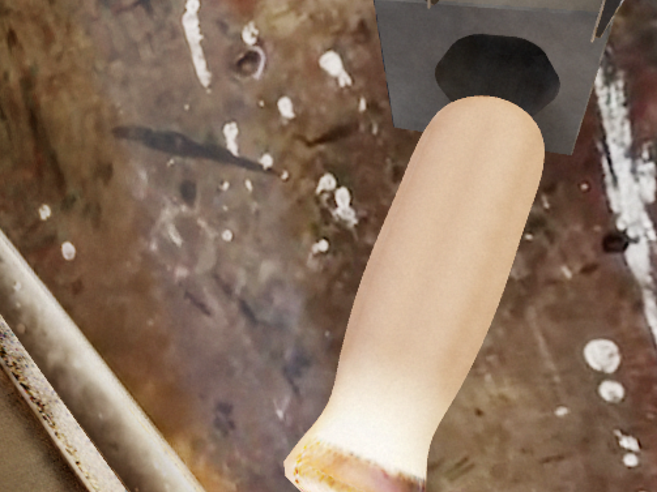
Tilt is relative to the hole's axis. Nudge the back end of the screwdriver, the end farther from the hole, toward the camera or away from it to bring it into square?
Toward the camera
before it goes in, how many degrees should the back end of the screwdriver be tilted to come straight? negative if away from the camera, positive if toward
+2°
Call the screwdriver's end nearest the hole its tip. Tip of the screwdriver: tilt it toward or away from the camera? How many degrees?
Away, 2°
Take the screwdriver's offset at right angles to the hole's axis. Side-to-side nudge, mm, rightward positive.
-2.5 mm
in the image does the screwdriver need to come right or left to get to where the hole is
left
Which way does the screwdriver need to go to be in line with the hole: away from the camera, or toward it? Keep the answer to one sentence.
It needs to go away from the camera.
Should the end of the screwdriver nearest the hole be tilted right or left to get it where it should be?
left
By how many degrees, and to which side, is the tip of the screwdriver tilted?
2° to the right
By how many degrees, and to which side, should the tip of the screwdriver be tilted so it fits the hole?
2° to the left
